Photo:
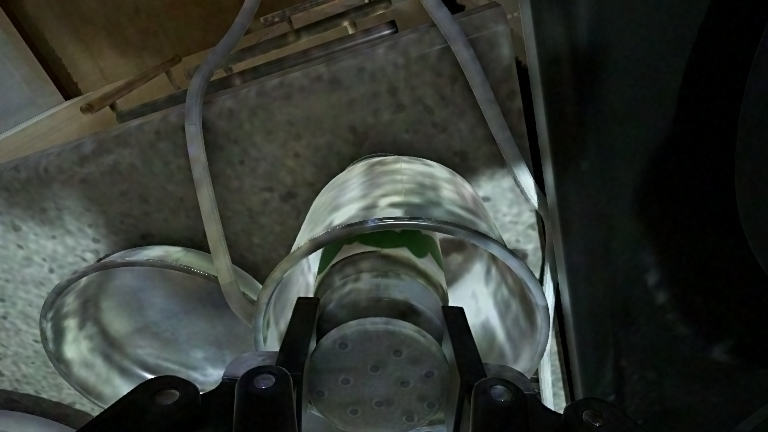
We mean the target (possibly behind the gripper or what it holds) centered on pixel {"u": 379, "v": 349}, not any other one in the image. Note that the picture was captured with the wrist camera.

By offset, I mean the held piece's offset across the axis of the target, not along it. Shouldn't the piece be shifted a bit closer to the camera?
No
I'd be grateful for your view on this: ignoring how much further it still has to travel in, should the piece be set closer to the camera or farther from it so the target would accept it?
farther
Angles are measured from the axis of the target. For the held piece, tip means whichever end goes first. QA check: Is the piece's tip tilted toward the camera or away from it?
The tip is tilted 7° away from the camera.
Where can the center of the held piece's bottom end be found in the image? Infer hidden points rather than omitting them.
[378, 373]
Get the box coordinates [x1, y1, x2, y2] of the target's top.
[311, 297, 447, 393]
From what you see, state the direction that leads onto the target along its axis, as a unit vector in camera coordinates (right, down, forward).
[0.01, -0.52, 0.86]
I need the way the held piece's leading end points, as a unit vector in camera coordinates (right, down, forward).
[0.00, -0.40, 0.91]
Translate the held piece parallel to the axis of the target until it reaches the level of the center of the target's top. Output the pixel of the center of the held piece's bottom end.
[379, 342]
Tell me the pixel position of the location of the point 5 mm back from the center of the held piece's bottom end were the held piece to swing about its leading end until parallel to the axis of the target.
[377, 388]
